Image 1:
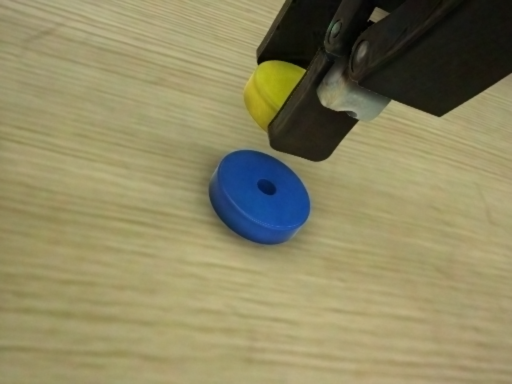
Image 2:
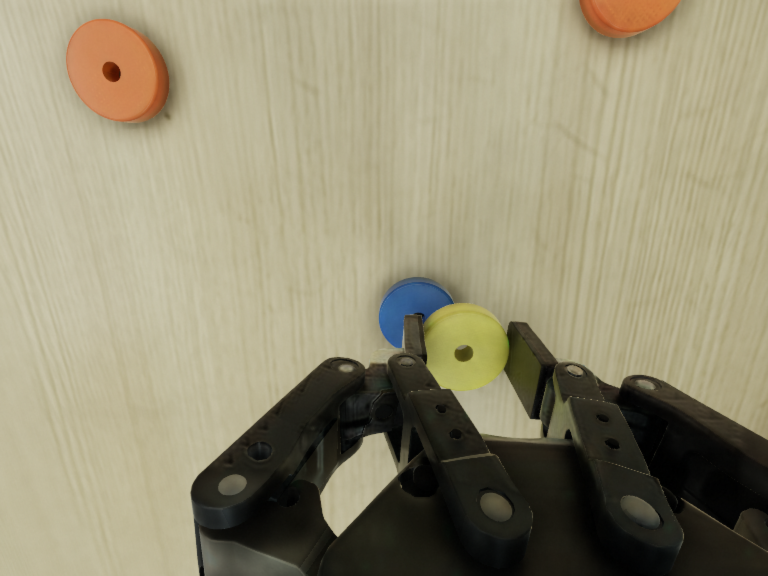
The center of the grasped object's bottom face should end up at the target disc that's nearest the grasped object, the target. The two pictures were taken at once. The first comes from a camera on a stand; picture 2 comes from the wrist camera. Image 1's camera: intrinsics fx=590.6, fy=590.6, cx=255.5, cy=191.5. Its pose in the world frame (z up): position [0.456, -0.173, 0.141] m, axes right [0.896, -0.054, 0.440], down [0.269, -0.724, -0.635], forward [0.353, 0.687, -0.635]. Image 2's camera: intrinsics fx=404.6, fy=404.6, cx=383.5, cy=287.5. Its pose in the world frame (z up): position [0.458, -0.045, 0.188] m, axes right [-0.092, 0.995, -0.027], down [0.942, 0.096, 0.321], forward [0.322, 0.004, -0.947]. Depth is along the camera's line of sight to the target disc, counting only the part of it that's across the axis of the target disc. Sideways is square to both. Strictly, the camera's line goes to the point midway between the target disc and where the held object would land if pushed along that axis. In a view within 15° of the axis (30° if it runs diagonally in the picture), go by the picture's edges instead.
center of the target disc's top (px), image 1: (266, 186)
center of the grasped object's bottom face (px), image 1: (288, 115)
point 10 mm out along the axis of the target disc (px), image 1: (279, 168)
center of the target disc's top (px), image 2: (417, 319)
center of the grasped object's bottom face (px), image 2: (460, 341)
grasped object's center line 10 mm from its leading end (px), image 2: (464, 353)
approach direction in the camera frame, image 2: [0.03, -0.32, 0.95]
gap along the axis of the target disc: 20.0 mm
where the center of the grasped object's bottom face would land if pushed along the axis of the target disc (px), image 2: (453, 322)
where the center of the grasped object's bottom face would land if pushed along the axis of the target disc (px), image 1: (263, 153)
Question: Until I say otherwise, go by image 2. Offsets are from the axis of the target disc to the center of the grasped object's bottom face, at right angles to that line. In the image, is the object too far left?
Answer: No
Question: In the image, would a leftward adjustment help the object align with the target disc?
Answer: Yes
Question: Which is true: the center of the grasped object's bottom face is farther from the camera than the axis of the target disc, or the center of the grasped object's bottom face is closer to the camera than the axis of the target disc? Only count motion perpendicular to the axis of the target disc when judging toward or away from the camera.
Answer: farther
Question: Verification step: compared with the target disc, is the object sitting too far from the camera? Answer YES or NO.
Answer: YES
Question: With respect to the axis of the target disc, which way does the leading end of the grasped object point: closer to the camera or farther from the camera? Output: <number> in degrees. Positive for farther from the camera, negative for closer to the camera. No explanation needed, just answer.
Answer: -2
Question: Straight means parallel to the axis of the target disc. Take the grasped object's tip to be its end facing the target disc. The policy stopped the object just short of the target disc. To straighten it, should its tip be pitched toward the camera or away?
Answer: Its tip should be pitched away from the camera.
